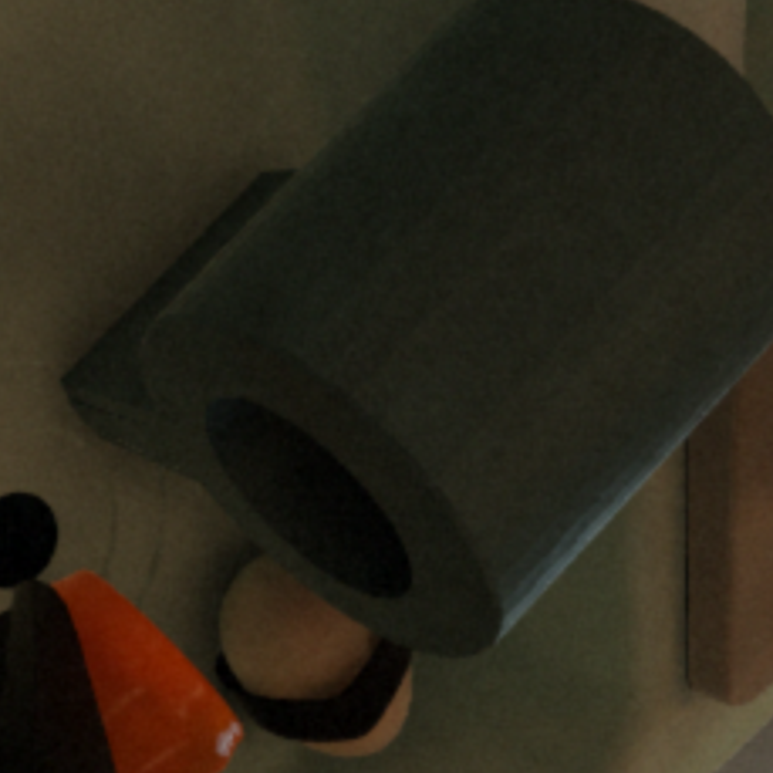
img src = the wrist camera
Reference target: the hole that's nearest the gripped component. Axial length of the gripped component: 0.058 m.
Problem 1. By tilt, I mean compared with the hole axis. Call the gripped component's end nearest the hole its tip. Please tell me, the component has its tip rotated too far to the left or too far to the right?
Too far to the right.
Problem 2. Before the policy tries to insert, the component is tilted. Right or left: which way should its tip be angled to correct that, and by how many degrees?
Left, 2.2 degrees
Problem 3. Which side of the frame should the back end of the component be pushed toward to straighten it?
Right
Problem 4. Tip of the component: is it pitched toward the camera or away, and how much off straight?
Toward, 2.6°
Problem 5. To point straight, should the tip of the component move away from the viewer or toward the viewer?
away
